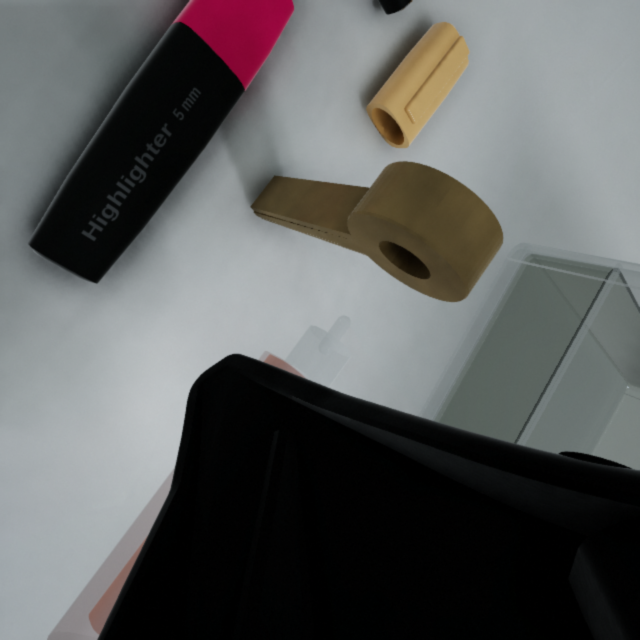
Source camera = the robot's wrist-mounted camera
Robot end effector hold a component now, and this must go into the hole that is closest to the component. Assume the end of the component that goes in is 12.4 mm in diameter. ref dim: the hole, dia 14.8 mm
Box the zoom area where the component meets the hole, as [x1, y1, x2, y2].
[290, 220, 490, 420]
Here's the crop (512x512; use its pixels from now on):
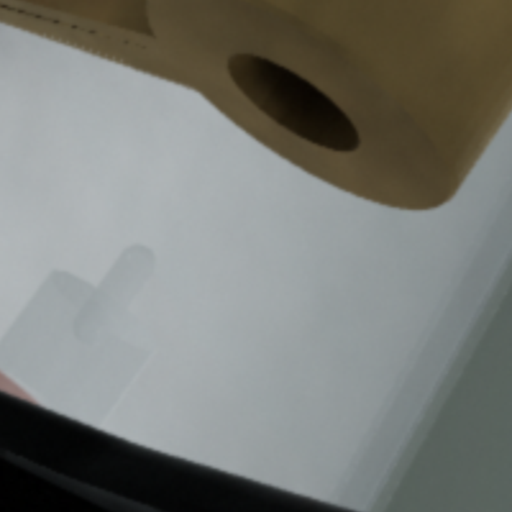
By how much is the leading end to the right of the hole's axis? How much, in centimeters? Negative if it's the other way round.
-0.3
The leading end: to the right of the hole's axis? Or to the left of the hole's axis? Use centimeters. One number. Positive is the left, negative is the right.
0.3
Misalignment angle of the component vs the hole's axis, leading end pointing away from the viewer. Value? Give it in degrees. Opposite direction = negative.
8
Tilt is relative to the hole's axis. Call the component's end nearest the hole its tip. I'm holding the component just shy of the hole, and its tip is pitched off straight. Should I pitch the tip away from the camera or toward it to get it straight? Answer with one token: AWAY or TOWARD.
TOWARD
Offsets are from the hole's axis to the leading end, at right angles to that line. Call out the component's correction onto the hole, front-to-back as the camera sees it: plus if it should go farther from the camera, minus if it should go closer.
-4 mm
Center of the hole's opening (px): x=292, y=103
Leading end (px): x=148, y=248
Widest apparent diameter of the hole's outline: 156 px
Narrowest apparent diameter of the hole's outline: 51 px
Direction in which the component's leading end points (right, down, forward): [0.58, -0.77, 0.26]
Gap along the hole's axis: 1.9 cm
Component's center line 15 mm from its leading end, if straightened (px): x=57, y=374
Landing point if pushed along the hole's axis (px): x=257, y=94
